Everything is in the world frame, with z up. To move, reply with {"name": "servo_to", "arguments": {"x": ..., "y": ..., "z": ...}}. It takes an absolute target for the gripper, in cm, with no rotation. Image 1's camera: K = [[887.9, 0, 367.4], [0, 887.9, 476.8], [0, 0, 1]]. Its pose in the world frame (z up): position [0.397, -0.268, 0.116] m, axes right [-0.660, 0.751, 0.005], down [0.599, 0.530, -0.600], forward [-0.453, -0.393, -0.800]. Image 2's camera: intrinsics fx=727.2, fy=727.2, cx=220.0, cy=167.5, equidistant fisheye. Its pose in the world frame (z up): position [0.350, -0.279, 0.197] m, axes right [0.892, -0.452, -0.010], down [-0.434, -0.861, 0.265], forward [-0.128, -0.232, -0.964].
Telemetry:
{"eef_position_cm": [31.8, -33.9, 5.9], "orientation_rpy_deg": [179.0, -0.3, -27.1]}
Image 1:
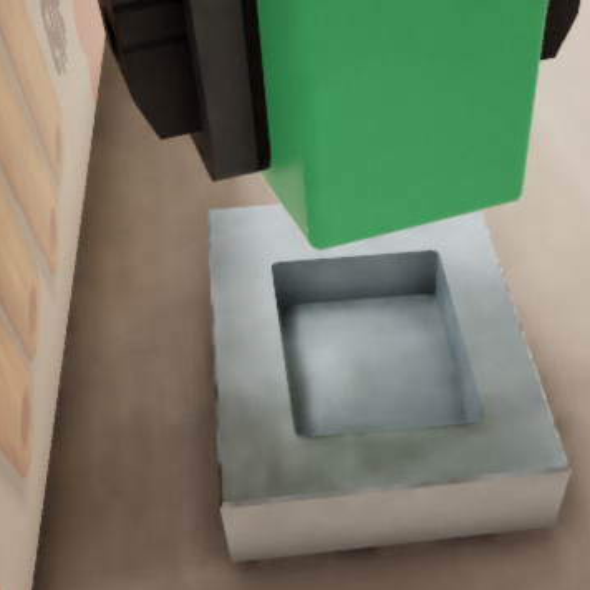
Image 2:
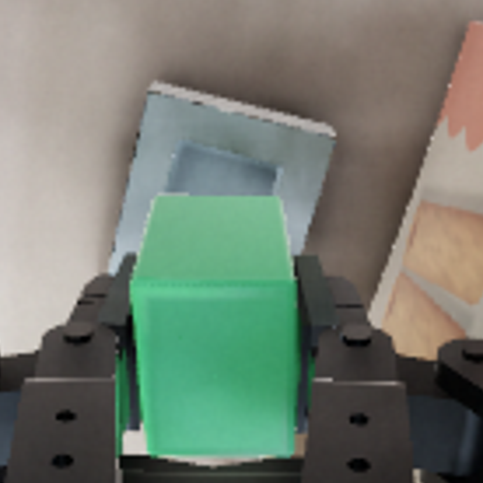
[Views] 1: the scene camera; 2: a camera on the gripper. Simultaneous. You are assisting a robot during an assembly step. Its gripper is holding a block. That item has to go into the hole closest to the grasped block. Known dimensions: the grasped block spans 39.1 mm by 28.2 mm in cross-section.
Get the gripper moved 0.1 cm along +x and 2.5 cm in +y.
{"name": "servo_to", "arguments": {"x": 31.9, "y": -31.4, "z": 5.9}}
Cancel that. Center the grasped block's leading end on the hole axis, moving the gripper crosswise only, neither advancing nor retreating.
{"name": "servo_to", "arguments": {"x": 31.6, "y": -33.8, "z": 5.9}}
